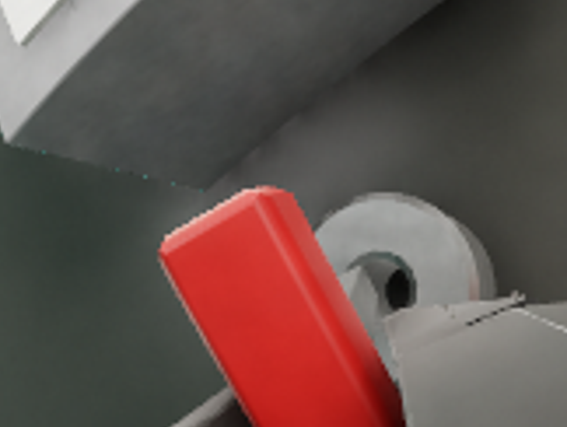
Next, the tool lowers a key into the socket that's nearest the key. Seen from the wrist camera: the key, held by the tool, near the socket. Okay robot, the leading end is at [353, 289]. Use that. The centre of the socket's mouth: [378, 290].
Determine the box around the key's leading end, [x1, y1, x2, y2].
[328, 264, 379, 314]
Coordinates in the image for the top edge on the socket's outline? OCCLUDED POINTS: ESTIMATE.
[379, 252]
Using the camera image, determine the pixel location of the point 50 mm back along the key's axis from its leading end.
[332, 351]
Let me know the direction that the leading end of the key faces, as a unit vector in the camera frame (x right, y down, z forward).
[0.05, -0.20, 0.98]
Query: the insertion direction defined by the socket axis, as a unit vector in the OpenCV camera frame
[0.33, -0.02, 0.94]
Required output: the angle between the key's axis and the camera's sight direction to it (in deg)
10°
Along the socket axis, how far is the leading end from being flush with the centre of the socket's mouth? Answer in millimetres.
Unclear at this size: about 0 to 10 mm. A closer look would settle it.
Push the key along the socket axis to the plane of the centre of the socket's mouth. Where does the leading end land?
[362, 289]
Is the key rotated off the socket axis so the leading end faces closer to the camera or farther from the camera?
farther
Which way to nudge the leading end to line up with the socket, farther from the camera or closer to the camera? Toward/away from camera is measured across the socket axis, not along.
closer
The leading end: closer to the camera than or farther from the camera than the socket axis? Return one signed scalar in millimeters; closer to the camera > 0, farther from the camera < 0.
-3.5
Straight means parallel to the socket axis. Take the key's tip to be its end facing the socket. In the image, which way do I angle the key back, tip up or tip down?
Tip down
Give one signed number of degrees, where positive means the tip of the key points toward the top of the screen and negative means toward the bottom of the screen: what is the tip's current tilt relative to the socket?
10
